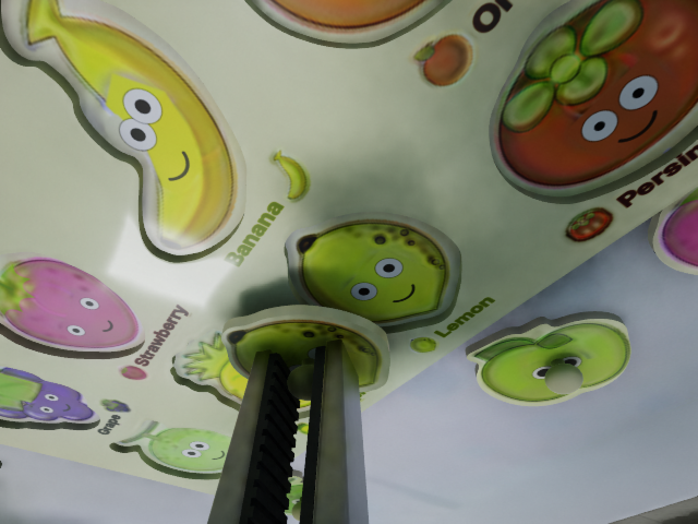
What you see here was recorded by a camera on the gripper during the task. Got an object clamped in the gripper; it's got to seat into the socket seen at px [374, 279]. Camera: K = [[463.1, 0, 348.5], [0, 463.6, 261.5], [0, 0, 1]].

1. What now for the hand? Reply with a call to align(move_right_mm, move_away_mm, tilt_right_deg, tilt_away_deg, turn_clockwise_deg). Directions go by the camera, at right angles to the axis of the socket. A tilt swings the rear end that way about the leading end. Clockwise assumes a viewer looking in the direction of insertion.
align(19.3, -23.0, 0, -5, 0)
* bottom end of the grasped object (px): (310, 352)
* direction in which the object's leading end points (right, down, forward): [0.00, -0.75, 0.66]
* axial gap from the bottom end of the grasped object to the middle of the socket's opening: 9.9 mm
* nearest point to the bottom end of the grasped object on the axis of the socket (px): (376, 304)
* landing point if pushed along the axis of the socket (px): (312, 327)
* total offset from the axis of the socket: 30.0 mm
